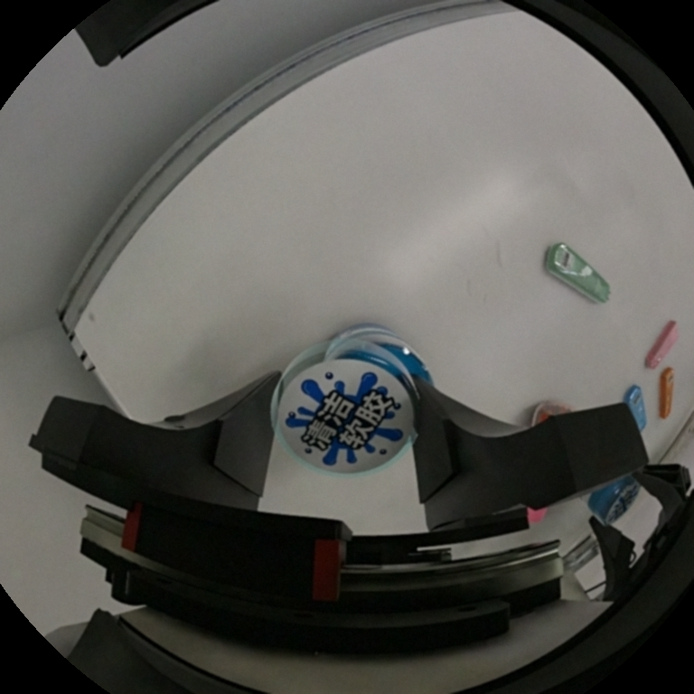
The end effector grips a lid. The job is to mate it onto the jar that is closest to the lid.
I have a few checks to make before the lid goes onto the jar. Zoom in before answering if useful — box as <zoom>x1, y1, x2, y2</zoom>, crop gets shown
<zoom>220, 270, 500, 550</zoom>
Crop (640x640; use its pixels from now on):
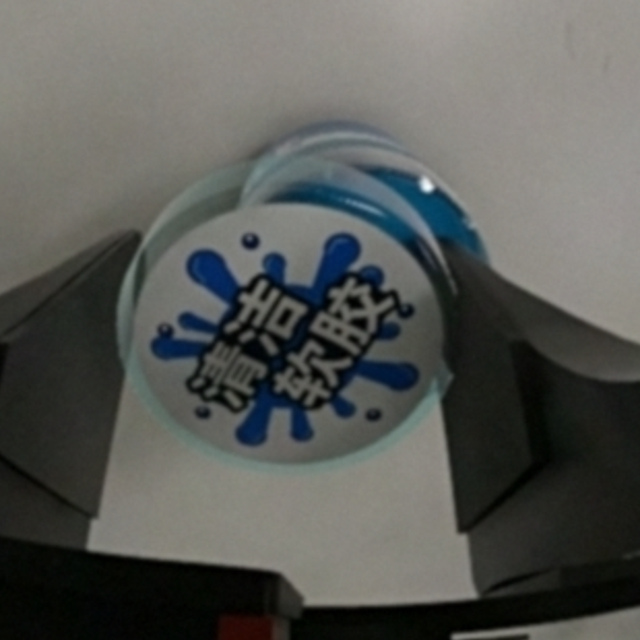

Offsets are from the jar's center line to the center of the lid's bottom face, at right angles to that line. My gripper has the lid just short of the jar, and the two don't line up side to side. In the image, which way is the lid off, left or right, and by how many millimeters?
Left, 15.3 mm

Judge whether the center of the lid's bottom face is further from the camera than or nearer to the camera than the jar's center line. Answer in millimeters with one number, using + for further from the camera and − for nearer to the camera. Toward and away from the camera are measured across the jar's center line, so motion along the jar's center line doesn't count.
-6.6

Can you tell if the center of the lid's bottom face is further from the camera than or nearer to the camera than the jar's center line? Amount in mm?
6.6 mm nearer

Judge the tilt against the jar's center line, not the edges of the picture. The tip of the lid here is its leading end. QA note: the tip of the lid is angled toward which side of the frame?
Right

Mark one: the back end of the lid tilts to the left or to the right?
left

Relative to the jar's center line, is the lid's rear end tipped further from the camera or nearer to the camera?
Further

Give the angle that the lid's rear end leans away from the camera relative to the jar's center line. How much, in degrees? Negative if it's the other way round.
5
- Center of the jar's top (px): x=360, y=304
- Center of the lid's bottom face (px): x=289, y=309
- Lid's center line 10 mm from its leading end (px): x=288, y=334
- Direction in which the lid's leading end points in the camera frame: [0.02, -0.30, 0.95]
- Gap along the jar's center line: 12.1 mm
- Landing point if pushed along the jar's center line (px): x=289, y=287
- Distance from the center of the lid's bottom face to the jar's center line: 16.7 mm
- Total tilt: 5°
